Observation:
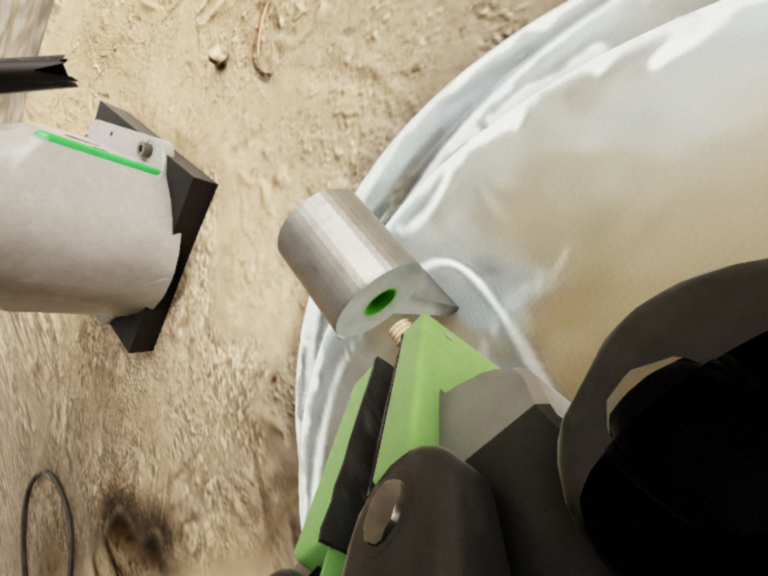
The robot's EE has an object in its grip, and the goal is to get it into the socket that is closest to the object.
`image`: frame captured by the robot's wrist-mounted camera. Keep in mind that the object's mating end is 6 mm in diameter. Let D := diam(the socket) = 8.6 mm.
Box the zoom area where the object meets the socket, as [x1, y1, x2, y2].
[320, 250, 420, 350]
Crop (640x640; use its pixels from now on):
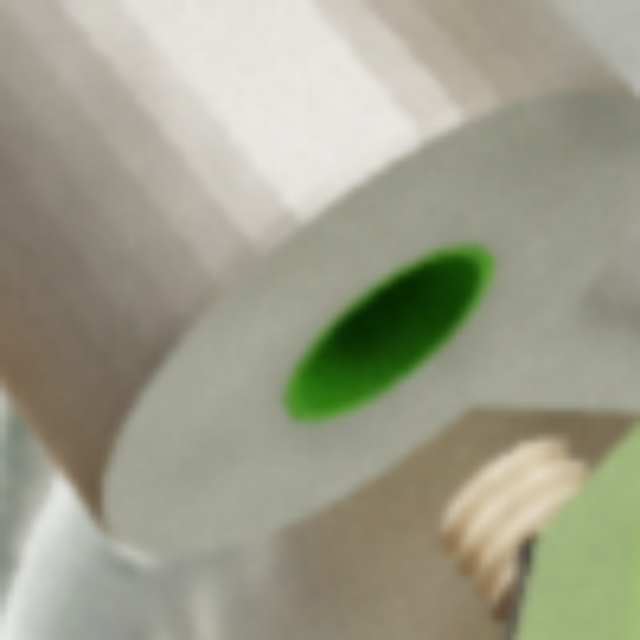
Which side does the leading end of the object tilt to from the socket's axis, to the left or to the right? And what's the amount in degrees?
Right, 1 degree
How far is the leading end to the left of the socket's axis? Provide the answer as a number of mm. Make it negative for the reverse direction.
0.3
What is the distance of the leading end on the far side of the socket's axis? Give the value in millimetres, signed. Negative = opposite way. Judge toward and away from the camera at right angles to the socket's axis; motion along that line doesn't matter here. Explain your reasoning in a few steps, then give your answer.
Leading end at (501, 486), socket at (390, 334)
Gap along the axis ≈ 8.7 mm
Pushed straight in, it lands at (357, 306)
Its miss has a component of 42.6 px nearer to the camera
Scale that way ≈ 9.94 px/mm
Offset = 42.6 / 9.94 = 4.3 mm
Answer: -4.3
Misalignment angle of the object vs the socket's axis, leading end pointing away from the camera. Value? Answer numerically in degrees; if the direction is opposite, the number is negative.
3
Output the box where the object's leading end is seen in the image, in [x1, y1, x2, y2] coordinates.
[431, 427, 570, 543]
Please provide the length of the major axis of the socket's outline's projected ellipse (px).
226 px
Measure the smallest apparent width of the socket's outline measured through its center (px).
81 px
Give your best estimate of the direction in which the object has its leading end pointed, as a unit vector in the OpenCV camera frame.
[-0.57, -0.70, 0.43]
